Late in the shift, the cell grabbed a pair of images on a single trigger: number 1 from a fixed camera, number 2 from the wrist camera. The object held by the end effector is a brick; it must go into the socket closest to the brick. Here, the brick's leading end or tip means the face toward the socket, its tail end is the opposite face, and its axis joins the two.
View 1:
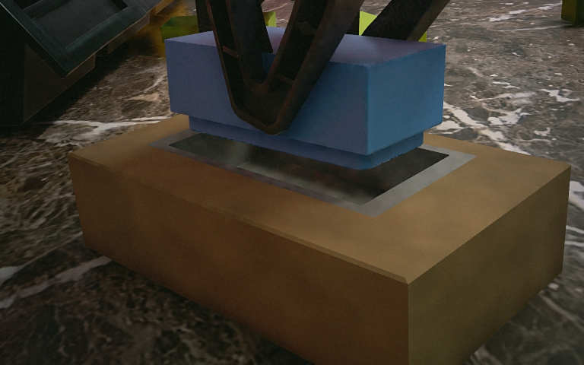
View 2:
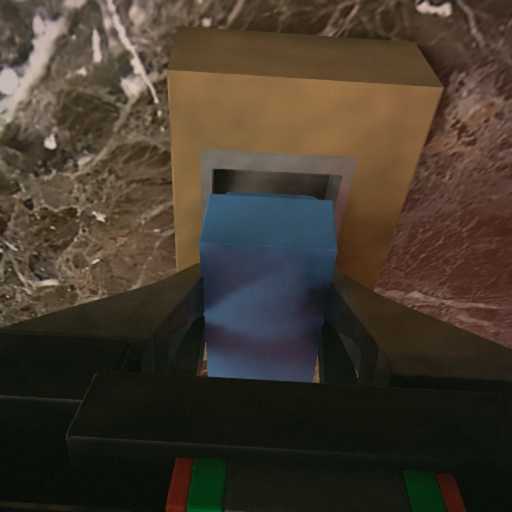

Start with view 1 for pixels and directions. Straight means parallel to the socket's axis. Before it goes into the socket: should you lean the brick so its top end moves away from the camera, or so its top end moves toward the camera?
toward
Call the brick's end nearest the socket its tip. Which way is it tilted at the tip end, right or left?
left
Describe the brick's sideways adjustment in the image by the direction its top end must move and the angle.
Left, 3°
